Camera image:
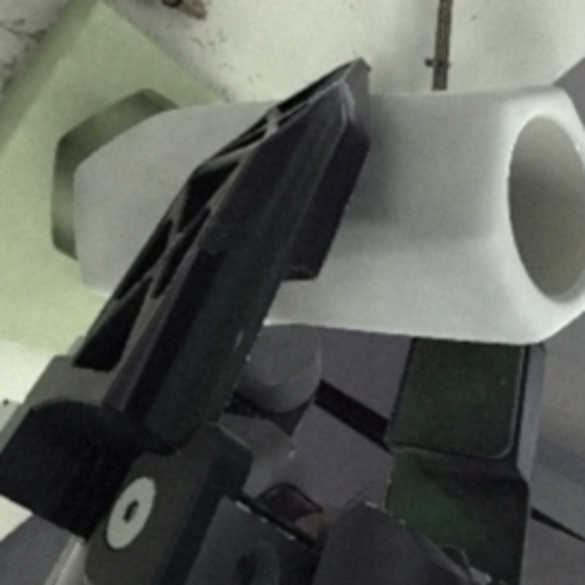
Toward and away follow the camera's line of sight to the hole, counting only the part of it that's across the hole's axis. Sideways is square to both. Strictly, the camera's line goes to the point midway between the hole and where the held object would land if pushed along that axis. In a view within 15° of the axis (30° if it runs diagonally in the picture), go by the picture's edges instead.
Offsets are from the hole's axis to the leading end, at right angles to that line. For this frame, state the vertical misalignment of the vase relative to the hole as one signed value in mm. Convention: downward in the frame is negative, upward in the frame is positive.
-6.0 mm
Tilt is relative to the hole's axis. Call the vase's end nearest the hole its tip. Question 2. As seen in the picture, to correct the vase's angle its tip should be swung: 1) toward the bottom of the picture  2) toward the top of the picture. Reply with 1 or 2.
2
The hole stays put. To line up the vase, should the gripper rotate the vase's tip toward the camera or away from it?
Rotate the tip 14° toward the camera.
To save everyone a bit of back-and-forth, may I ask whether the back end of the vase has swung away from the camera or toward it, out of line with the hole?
Toward
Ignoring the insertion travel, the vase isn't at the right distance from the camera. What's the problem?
It's too far from the camera.
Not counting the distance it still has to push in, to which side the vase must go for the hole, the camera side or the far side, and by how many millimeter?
To the camera side, 2.8 mm.
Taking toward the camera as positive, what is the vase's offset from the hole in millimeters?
-2.8 mm
